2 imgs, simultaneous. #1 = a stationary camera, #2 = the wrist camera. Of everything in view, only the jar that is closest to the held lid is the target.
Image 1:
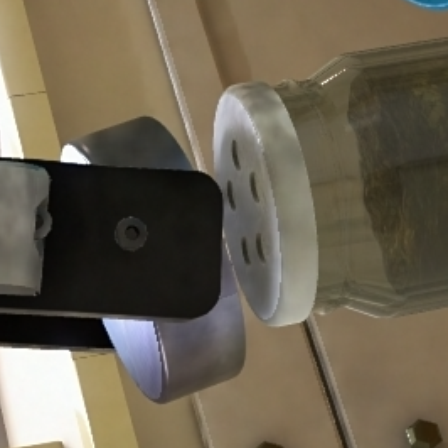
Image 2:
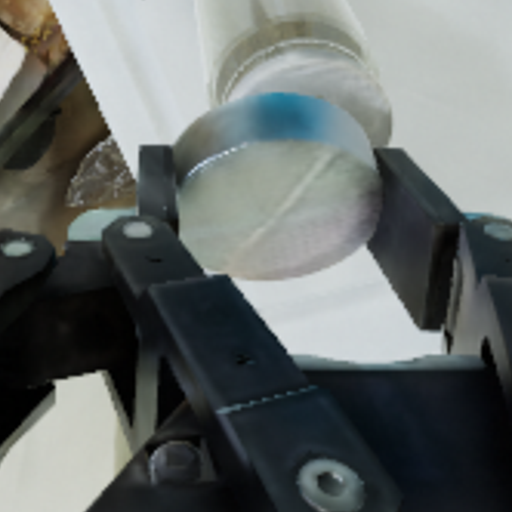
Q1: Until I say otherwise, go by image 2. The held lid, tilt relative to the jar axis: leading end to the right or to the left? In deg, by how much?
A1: 2 degrees right

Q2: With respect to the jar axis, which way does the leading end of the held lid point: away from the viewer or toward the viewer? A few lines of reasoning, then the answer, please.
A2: Leading end at x=267, y=168
10 mm back along its center line: x=273, y=203
If it were straight, that would be at x=273, y=197
The difference has a component of 5.8 px away from the viewer
At about 3.74 px/mm, that's 5.8 / 3.74 = 1.6 mm
Its back end leans asin(1.6 / 10) = 9° that way, so its leading end points toward the viewer
Answer: Toward

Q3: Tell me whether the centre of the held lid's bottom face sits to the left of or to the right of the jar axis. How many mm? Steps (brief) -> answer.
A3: Leading end at x=267, y=168, jar at x=308, y=136
Gap along the axis ≈ 7.8 mm
Pushed straight on, it lands at x=262, y=147
Its miss has a component of 47.1 px to the left
Scale that way ≈ 4.47 px/mm
Offset = 47.1 / 4.47 = 10.5 mm
Answer: 10.5 mm left

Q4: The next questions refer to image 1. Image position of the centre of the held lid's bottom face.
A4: x=190, y=246

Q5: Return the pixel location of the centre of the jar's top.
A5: x=245, y=207

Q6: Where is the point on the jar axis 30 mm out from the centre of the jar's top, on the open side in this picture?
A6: x=59, y=240

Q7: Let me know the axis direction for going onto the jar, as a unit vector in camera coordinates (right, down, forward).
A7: [0.96, -0.18, 0.22]

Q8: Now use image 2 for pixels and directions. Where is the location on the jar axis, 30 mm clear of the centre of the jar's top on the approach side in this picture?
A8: x=336, y=225

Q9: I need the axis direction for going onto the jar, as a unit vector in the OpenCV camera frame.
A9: [-0.01, -0.52, 0.86]

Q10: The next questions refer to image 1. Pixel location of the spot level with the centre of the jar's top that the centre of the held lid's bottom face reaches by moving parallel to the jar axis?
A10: x=236, y=238
